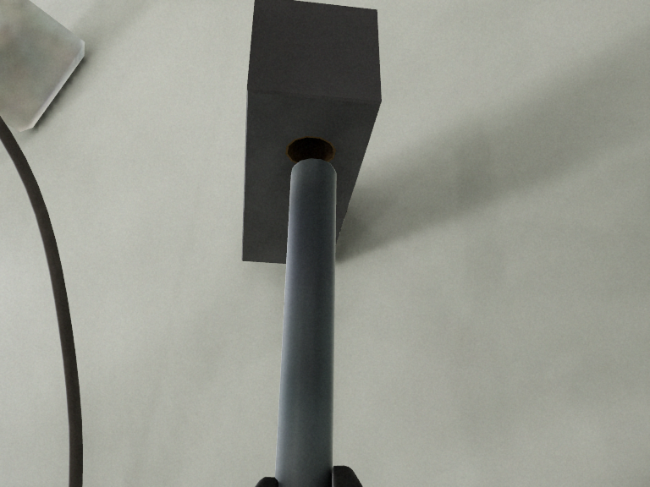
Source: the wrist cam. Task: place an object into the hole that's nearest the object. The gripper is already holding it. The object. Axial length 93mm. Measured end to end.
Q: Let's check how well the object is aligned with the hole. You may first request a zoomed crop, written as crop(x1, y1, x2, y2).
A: crop(170, 60, 430, 320)
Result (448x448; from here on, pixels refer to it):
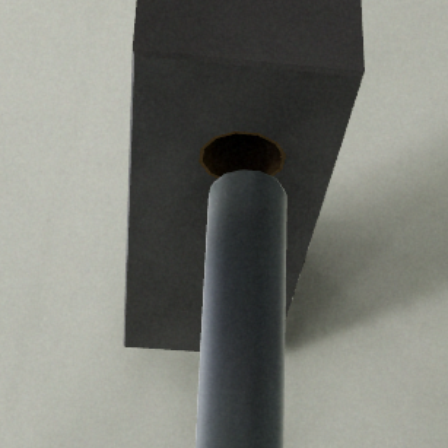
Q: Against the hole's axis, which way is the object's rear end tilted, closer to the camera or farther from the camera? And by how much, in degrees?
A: 1 degree farther
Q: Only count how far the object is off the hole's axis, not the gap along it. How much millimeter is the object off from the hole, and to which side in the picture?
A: 1 mm to the right
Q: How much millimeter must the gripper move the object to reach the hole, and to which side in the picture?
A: 1 mm to the left
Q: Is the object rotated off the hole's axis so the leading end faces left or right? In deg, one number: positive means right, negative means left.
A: 1
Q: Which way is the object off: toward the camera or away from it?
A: Toward the camera, 2 mm.
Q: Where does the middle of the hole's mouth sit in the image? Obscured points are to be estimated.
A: (242, 158)
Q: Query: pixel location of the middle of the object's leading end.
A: (247, 187)
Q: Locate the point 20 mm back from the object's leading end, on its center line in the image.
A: (243, 328)
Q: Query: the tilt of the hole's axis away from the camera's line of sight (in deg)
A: 53
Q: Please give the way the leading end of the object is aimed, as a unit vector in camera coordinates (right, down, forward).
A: [0.02, -0.89, 0.46]
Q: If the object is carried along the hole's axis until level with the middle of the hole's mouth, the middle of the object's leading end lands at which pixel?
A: (248, 148)
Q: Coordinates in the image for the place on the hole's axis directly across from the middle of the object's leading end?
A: (241, 197)
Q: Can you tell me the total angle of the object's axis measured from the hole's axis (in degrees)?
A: 1
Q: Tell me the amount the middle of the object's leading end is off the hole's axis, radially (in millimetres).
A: 2
